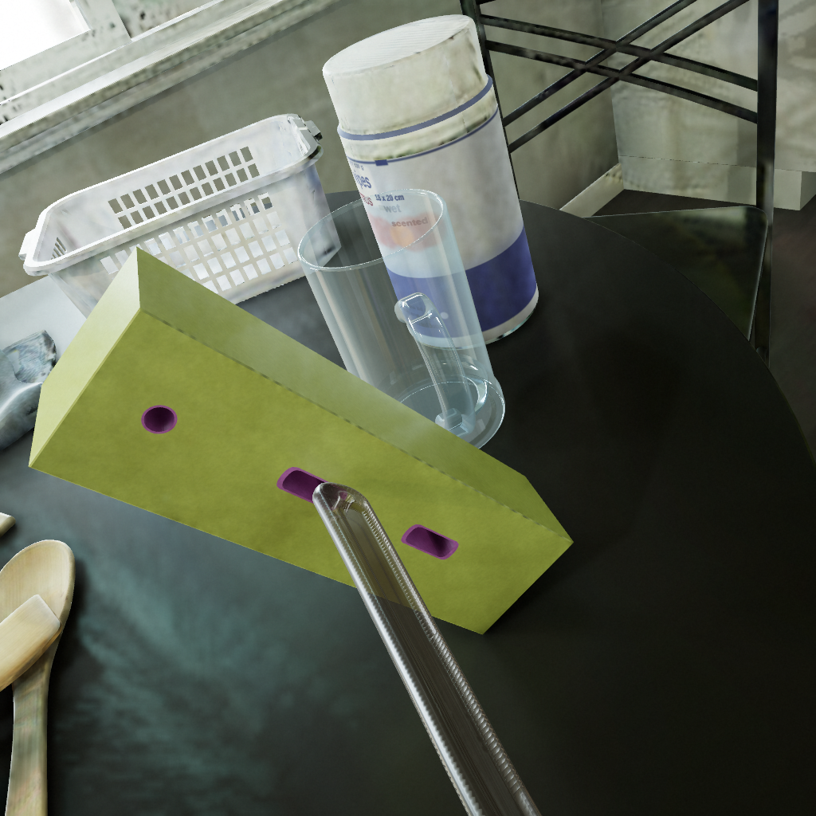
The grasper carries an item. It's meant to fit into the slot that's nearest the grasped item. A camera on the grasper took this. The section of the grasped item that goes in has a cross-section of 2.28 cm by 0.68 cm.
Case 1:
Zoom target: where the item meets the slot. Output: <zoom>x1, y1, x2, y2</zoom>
<zoom>220, 380, 490, 650</zoom>
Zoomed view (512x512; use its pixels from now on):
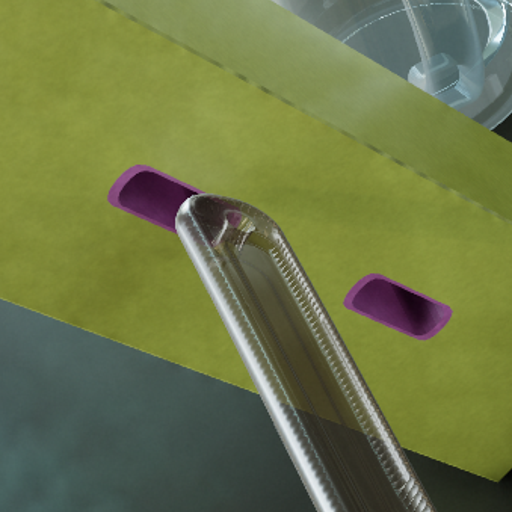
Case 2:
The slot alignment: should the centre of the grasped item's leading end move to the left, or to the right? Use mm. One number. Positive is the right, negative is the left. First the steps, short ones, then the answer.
Leading end at [215, 204], slot at [176, 206]
Gap along the axis ≈ 4.5 mm
Pushed straight in, it lands at [210, 191]
Its miss has a component of 37.2 px to the right
Scale that way ≈ 4.96 px/mm
Offset = 37.2 / 4.96 = 7.5 mm
So: -7.5
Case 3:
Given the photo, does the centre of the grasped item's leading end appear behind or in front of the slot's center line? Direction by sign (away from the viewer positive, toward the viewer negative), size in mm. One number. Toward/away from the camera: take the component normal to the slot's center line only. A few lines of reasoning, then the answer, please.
Leading end at [215, 204], slot at [176, 206]
Gap along the axis ≈ 4.5 mm
Pushed straight in, it lands at [210, 191]
Its miss has a component of 2.7 px toward the viewer
Scale that way ≈ 3.73 px/mm
Offset = 2.7 / 3.73 = 0.7 mm
So: -0.7
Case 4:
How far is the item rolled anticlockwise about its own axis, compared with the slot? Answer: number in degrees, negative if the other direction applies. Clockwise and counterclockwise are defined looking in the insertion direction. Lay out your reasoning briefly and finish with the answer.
Across its leading end, its midline runs from [209, 217] to [222, 192]
Matched to the slot, that would run from [206, 216] to [224, 193]
So it's rolled about 12° anticlockwise
So: +12
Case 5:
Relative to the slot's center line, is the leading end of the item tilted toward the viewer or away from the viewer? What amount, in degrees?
away, 1 degree
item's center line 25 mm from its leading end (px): [256, 281]
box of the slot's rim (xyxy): [111, 166, 239, 245]
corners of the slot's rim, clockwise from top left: [140, 166], [239, 212], [210, 245], [111, 201]
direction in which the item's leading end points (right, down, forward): [-0.38, -0.49, 0.78]
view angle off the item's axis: 41 degrees
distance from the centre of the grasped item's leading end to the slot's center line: 7.5 mm
